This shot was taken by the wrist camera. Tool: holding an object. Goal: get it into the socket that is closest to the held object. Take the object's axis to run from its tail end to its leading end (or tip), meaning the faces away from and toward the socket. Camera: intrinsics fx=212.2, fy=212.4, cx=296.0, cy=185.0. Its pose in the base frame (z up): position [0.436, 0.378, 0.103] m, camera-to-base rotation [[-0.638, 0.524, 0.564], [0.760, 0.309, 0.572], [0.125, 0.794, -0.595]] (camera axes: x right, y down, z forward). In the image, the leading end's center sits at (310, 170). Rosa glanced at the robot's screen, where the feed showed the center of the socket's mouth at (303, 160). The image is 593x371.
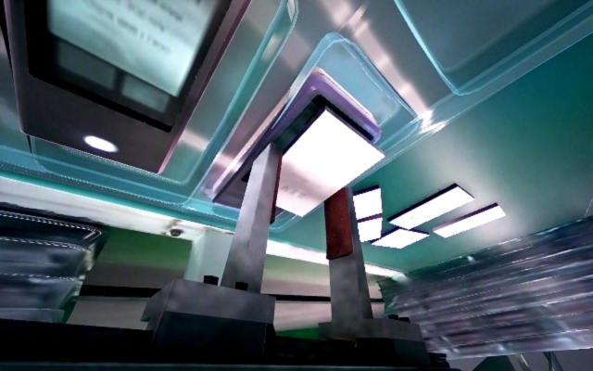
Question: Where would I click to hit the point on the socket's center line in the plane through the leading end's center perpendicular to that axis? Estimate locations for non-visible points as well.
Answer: (305, 168)

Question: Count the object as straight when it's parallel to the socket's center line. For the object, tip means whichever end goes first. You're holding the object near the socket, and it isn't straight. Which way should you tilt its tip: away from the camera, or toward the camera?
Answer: toward

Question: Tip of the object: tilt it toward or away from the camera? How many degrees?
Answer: Toward, 6.1°

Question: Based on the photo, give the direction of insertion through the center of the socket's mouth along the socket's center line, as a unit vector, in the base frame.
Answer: [0.00, 0.00, -1.00]

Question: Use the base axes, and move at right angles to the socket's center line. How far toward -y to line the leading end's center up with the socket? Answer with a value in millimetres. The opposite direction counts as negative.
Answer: 3.7

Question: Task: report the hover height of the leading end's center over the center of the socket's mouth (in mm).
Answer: 6.8

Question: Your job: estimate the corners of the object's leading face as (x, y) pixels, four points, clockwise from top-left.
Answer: (324, 104), (382, 150), (301, 211), (248, 188)

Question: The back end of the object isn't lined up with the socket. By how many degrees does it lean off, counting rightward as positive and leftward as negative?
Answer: -4.6°

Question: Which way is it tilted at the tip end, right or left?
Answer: right

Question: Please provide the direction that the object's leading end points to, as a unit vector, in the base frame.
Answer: [0.01, 0.13, -0.99]

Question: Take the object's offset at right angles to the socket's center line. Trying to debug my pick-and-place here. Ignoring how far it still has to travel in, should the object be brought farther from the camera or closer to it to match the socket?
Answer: Closer

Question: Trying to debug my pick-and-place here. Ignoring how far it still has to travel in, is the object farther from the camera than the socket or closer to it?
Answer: Farther

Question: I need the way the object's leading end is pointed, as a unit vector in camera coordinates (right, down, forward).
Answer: [-0.03, -0.74, 0.67]

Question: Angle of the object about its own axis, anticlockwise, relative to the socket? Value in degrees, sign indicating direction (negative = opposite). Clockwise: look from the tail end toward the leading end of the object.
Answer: 1.7

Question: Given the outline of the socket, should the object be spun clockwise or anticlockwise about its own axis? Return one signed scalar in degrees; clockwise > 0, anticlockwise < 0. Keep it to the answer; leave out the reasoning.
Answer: 1.7

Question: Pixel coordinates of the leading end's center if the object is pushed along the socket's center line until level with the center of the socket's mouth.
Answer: (308, 162)
